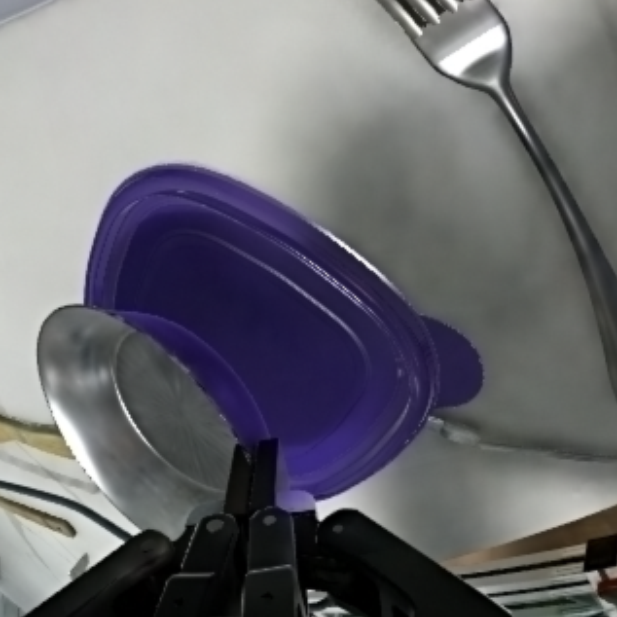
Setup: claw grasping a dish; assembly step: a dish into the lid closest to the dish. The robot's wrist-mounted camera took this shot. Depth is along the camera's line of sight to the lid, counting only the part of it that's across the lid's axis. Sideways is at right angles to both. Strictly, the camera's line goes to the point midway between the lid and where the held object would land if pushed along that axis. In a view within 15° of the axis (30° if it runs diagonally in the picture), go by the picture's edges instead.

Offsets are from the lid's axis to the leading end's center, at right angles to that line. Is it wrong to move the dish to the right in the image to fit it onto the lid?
No
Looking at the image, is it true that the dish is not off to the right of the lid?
Yes
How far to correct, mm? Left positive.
-2.0 mm
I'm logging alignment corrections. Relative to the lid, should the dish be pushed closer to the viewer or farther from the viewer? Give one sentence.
It should be pushed closer to the viewer.
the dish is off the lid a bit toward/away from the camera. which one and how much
away, 6.1 mm
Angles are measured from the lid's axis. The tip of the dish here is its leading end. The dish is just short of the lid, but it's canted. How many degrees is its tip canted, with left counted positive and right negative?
-11°
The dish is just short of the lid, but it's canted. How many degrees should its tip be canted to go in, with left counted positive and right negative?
+11°
